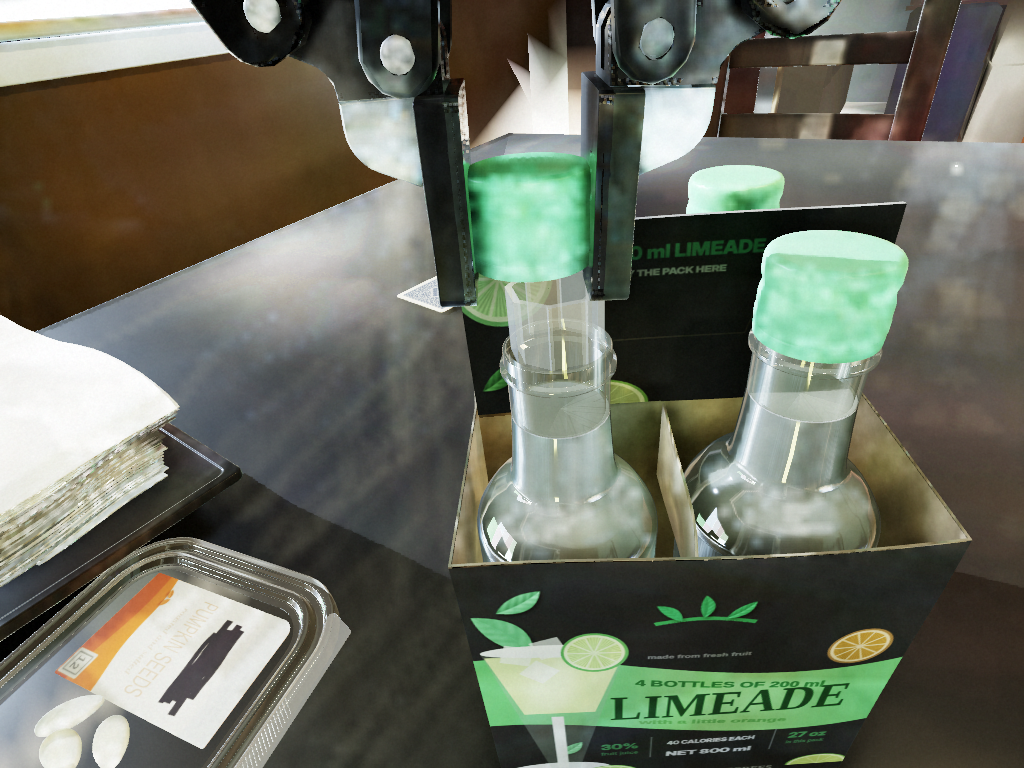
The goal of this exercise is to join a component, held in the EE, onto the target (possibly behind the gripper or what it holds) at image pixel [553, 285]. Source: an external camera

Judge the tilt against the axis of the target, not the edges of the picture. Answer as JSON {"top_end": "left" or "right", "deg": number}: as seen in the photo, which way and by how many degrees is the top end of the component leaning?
{"top_end": "right", "deg": 2}
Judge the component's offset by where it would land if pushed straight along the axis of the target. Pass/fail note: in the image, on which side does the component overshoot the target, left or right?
Left
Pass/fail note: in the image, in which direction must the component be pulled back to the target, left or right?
Right
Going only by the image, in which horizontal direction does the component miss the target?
Leftward
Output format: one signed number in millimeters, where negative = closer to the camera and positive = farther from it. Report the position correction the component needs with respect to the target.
-4.0
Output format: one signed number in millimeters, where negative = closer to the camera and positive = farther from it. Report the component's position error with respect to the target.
4.0
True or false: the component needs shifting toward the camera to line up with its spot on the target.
True
